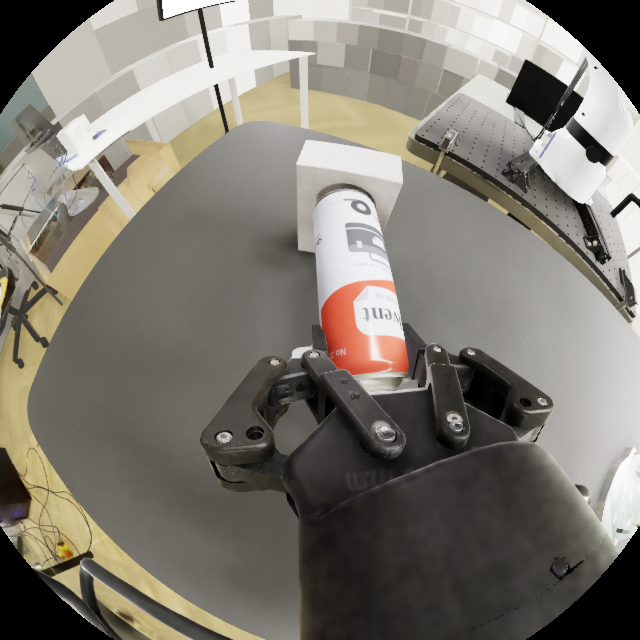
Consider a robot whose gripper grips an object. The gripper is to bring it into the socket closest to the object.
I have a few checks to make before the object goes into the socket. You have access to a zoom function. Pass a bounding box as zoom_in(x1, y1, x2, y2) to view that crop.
zoom_in(210, 60, 580, 430)
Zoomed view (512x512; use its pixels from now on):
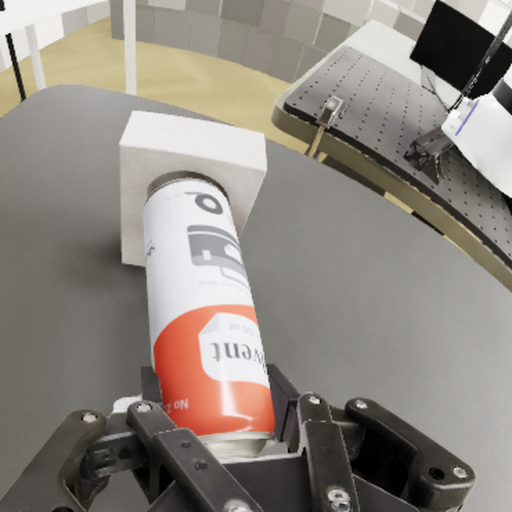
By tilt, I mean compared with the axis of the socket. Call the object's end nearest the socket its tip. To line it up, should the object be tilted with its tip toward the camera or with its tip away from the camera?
Tilt it 4° with its tip toward the camera.
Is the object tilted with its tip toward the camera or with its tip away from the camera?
It's tilted 4° with its tip away from the camera.
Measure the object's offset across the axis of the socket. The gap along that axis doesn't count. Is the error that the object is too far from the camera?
No
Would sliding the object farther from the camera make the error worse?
No
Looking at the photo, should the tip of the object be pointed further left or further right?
It should be pointed further right.
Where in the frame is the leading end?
(185, 209)
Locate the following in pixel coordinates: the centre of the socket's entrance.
(187, 202)
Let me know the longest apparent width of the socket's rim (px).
85 px
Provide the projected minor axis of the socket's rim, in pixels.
59 px
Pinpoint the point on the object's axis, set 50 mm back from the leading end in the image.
(195, 273)
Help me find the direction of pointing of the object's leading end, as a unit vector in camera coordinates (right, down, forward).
[-0.06, -0.91, 0.40]
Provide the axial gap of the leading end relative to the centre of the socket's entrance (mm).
9 mm
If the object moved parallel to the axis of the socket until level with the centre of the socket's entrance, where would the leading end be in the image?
(187, 199)
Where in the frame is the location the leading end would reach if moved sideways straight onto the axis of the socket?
(185, 212)
